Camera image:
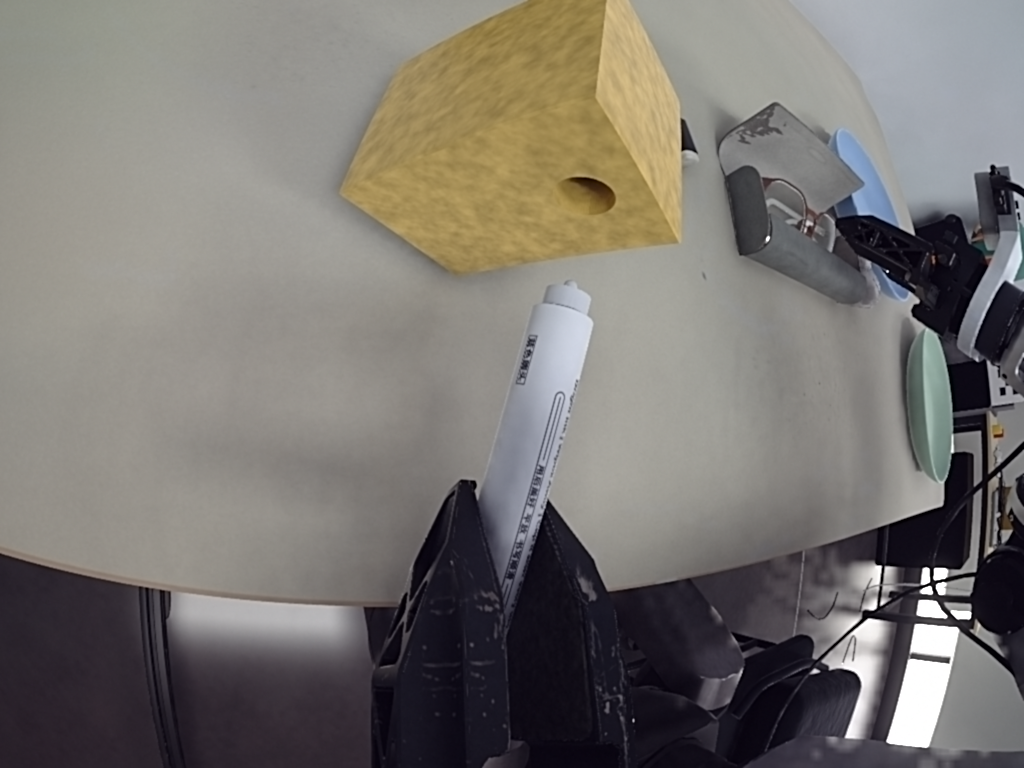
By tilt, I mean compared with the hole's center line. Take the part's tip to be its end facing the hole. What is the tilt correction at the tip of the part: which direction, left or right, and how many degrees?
Left, 6°
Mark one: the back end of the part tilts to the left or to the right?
left
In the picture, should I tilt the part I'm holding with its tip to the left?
Yes
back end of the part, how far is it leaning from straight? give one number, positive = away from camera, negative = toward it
+7°
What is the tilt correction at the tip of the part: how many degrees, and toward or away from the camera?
7° away from the camera
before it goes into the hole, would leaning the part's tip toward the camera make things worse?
yes
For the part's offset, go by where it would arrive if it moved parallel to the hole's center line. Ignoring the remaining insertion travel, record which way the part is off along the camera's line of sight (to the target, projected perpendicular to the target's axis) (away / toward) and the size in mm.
Toward, 3.1 mm
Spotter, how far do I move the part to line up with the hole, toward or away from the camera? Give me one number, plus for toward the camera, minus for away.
-3.1 mm
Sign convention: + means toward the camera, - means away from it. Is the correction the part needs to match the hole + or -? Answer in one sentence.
The correction is -.
